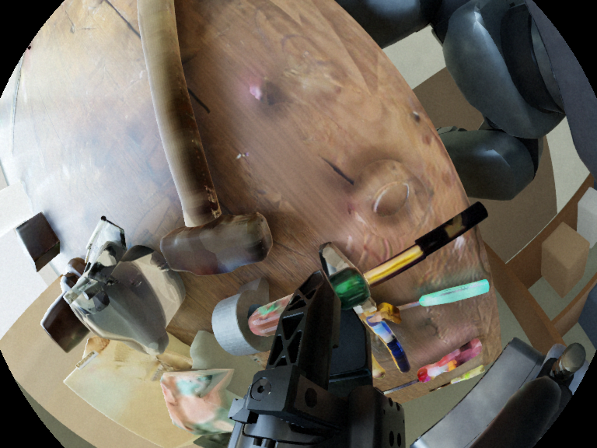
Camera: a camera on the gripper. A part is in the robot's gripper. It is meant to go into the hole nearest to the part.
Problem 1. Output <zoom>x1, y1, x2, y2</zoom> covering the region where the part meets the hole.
<zoom>200, 270, 300, 370</zoom>
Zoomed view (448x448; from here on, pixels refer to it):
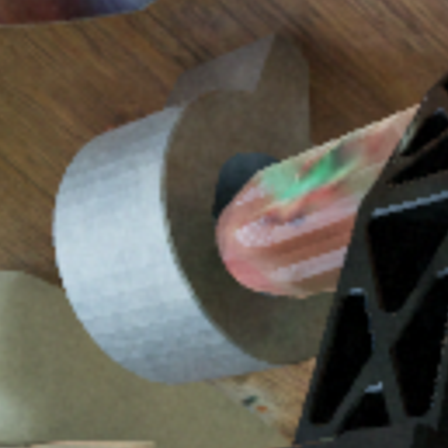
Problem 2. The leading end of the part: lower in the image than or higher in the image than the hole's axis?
lower
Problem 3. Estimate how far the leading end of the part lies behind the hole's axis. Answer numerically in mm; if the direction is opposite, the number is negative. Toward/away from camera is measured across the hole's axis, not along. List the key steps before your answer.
Leading end at (247, 248), hole at (268, 223)
Gap along the axis ≈ 4.2 mm
Pushed straight in, it lands at (228, 253)
Its miss has a component of 47.5 px toward the viewer
Scale that way ≈ 3.69 px/mm
Offset = 47.5 / 3.69 = 12.9 mm
So: -12.9
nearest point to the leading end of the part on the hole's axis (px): (286, 218)
